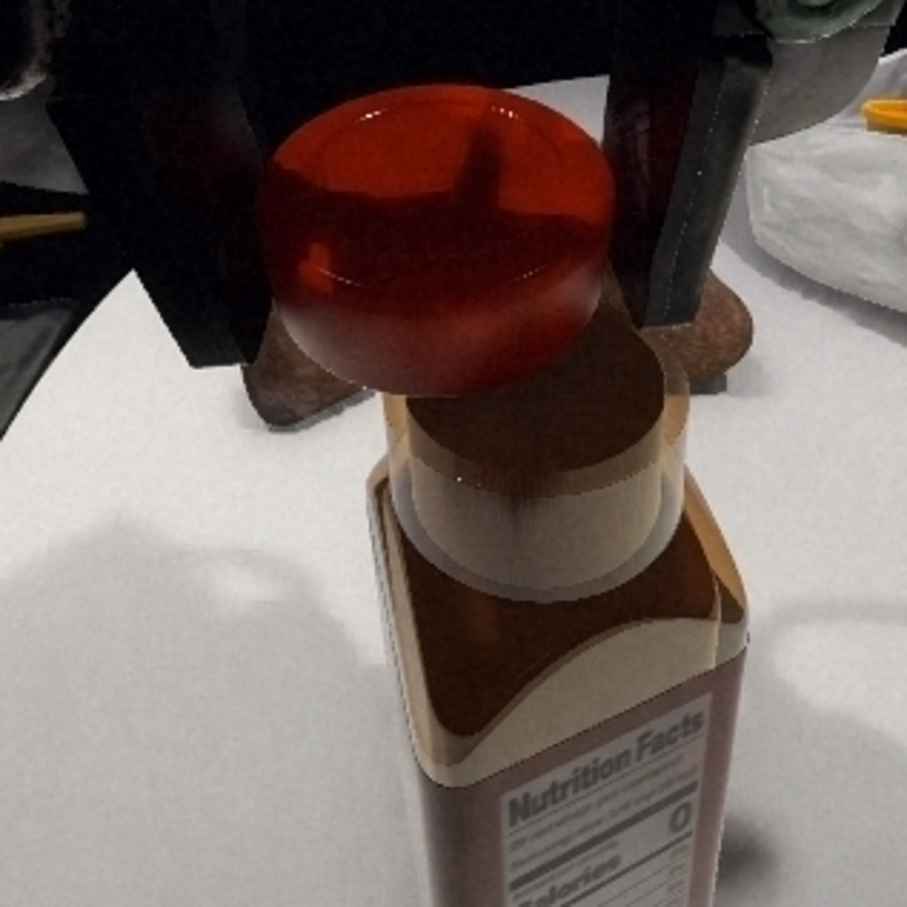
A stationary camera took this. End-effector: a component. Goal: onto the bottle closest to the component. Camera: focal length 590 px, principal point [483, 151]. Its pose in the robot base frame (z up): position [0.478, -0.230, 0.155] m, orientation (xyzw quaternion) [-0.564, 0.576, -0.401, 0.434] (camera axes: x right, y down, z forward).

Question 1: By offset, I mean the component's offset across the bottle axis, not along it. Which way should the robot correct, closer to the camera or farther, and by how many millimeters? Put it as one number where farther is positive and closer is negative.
-10 mm
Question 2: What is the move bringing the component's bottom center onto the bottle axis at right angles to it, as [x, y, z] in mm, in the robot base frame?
[-10.0, -11.7, 0.0]
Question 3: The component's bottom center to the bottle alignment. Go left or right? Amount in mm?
11 mm right
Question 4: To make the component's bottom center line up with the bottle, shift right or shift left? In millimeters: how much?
11 mm right
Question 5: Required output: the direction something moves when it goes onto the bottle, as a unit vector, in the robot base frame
[0.00, 0.00, -1.00]
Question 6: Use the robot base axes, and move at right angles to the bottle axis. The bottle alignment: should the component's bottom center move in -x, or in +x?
-x
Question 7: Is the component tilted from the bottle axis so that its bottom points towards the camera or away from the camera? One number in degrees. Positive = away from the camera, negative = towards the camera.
18.0
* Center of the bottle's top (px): [531, 367]
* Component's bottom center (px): [440, 252]
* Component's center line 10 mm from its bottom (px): [436, 197]
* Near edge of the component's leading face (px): [434, 401]
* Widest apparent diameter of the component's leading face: 328 px
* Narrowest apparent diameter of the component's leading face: 240 px
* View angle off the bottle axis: 52.3°
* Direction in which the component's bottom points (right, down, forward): [0.00, 0.81, 0.58]
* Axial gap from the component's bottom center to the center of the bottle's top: 12 mm
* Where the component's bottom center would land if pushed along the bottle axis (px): [446, 324]
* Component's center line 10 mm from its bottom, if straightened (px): [435, 185]
